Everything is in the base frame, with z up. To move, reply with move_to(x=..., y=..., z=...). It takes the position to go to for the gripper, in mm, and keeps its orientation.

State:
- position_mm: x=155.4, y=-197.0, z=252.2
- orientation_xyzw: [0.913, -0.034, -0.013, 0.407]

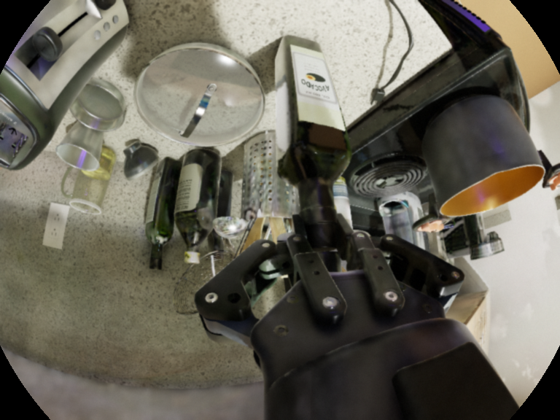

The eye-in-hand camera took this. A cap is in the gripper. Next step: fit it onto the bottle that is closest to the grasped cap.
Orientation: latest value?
[0.913, -0.034, -0.013, 0.407]

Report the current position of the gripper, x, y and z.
x=155.4, y=-197.0, z=252.2
